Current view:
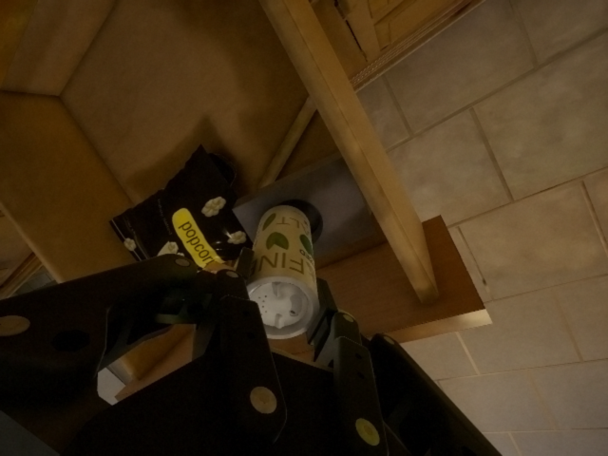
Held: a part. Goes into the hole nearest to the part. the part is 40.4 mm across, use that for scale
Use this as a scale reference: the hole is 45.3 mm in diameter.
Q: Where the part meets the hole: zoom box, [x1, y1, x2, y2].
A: [200, 210, 360, 370]
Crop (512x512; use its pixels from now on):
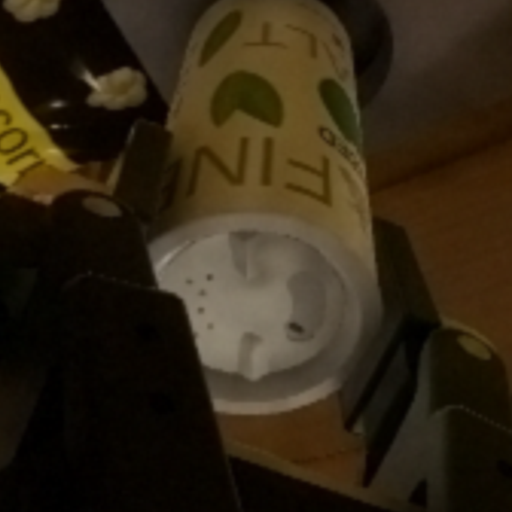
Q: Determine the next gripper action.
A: Move the part 8 mm right. Then push it straight in.
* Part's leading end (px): (270,57)
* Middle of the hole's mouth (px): (303,51)
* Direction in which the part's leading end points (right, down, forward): [-0.03, -0.44, 0.90]
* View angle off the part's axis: 26°
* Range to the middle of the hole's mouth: 20.9 cm
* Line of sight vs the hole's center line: 25°
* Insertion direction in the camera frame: [-0.05, -0.43, 0.90]
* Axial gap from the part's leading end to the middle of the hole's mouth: 1 mm
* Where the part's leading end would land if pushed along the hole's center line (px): (270,56)
